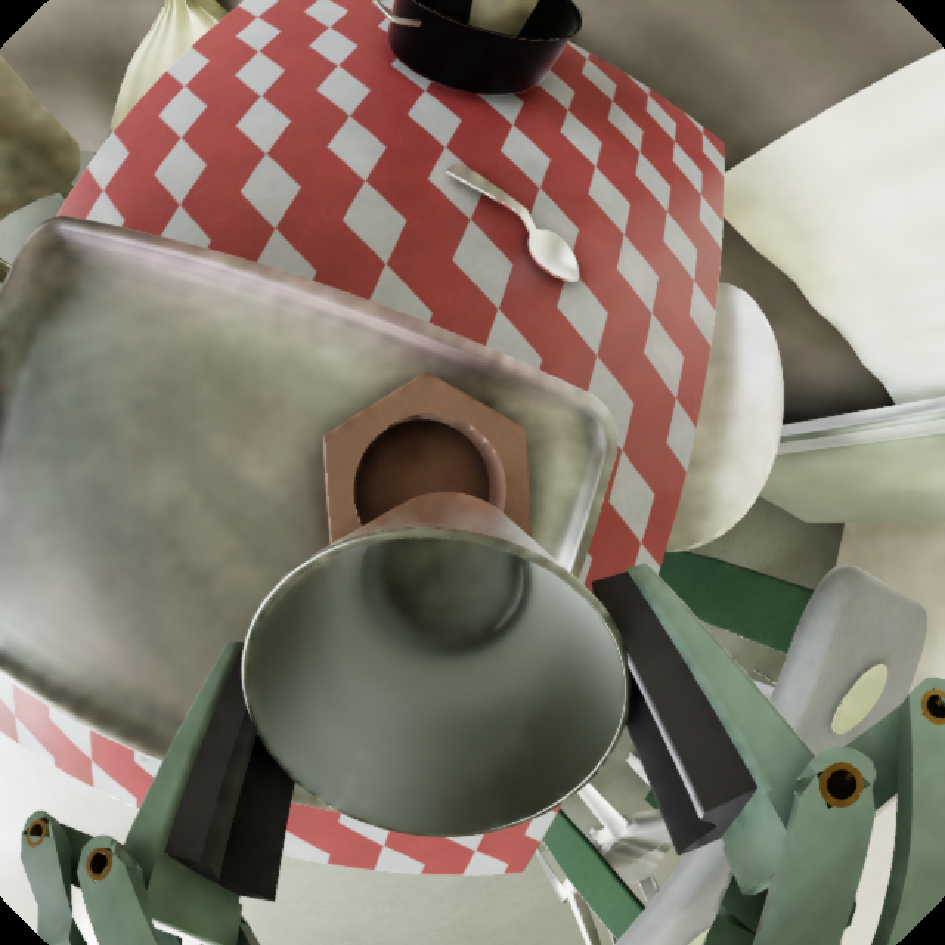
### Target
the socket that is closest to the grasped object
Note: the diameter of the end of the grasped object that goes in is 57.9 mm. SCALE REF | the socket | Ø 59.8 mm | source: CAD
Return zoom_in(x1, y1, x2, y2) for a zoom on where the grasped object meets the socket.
zoom_in(200, 320, 710, 830)
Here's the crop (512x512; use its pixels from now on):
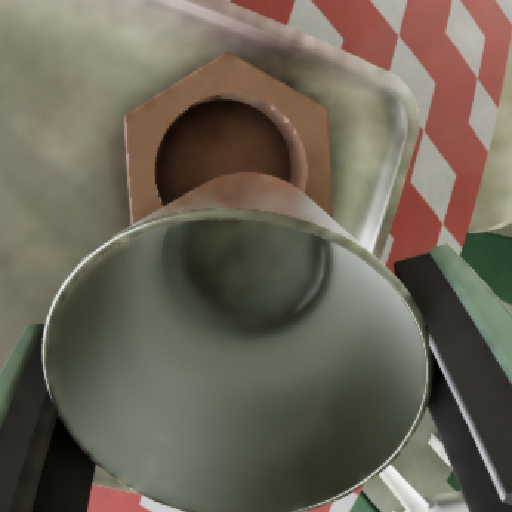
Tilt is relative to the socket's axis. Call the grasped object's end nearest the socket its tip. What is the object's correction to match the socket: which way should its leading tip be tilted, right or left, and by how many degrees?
Left, 15 degrees
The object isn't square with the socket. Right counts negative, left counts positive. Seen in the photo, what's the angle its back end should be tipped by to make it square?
-15°
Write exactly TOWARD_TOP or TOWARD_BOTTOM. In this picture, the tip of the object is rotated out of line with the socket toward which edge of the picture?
TOWARD_TOP
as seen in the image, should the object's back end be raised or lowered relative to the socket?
it should be raised.
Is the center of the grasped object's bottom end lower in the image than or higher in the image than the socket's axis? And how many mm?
25 mm lower
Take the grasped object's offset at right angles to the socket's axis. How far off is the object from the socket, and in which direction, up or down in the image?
25 mm down
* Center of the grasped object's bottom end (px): (247, 255)
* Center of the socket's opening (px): (233, 172)
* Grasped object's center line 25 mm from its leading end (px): (244, 286)
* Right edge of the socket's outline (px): (307, 171)
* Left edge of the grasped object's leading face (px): (164, 251)
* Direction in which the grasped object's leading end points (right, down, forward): [-0.02, -0.12, 0.99]
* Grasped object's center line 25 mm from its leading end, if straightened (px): (268, 276)
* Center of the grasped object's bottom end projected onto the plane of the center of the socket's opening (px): (231, 237)
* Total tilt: 16°
